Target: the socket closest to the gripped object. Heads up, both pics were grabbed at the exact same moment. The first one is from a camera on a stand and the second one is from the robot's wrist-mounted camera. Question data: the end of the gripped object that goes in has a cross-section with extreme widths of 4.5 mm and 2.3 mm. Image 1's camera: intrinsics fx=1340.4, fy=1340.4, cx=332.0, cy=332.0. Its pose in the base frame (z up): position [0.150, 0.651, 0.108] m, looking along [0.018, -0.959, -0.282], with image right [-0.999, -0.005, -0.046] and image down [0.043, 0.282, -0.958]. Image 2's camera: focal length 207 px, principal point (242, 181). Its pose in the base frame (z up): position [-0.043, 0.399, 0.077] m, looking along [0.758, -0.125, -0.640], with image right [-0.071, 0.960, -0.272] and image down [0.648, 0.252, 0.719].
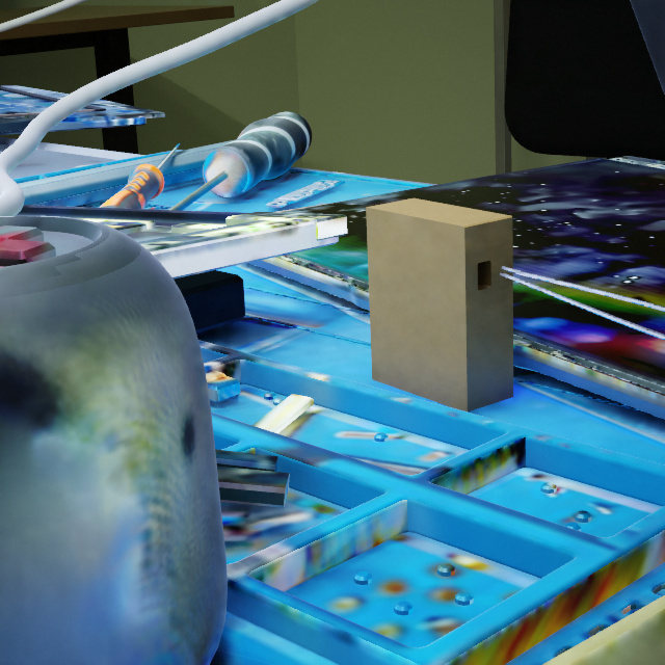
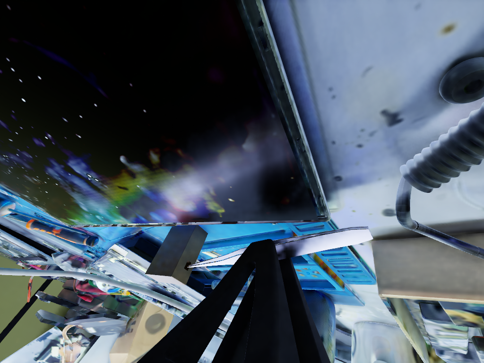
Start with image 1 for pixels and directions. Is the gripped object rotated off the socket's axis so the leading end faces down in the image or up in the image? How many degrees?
up, 4 degrees
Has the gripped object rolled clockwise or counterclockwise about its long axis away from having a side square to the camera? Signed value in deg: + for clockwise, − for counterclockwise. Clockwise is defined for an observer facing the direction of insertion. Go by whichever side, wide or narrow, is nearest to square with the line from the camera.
-1
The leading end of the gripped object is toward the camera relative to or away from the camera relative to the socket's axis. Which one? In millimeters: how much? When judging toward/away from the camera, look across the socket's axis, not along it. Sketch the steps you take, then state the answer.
Image 1: leading end at (501, 271), socket at (484, 275)
Image 2: leading end at (188, 266), socket at (187, 265)
Let g be the gap along the axis, d the offset away from image 1's camera, and s the offset downward in image 1
s ≈ -1.8 mm
In image 1 it looks 3.5 mm out along the axis: 0.71 g + 0.7 d = 3.5
In image 2 it looks 0.6 mm out along the axis: 0.64 g - 0.57 d + 0.52 s = 0.6
Solving: g = 3.6 mm, d = 1.3 mm
So: away, 1.3 mm
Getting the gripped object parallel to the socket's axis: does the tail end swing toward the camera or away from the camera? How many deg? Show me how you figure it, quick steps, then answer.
If it were straight, the gripped object would be seen about 46° from end-on
It's seen about 54° from end-on
Its tail end leans 54 - 46 = 8° away from the camera, so its leading end points toward the camera
So: toward, 8 degrees
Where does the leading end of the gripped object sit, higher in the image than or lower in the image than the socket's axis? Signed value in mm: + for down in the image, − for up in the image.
-1.8
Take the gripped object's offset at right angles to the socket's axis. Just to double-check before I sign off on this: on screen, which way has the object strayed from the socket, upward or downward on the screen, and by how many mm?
Upward, 1.8 mm
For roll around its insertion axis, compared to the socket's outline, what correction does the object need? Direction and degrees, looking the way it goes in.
Counterclockwise 21°
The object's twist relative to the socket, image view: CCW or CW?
CW
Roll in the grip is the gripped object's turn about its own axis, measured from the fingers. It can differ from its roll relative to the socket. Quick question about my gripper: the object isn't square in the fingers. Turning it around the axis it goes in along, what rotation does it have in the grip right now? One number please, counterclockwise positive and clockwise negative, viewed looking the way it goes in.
-15°
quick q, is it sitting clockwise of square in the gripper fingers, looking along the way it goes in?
yes
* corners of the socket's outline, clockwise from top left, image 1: (477, 263), (490, 260), (491, 287), (477, 290)
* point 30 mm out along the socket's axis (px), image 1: (584, 298)
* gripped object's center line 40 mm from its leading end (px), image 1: (652, 318)
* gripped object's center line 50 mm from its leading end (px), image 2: (240, 256)
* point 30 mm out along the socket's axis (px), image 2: (216, 266)
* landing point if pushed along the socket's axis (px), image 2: (185, 266)
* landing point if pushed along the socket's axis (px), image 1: (490, 268)
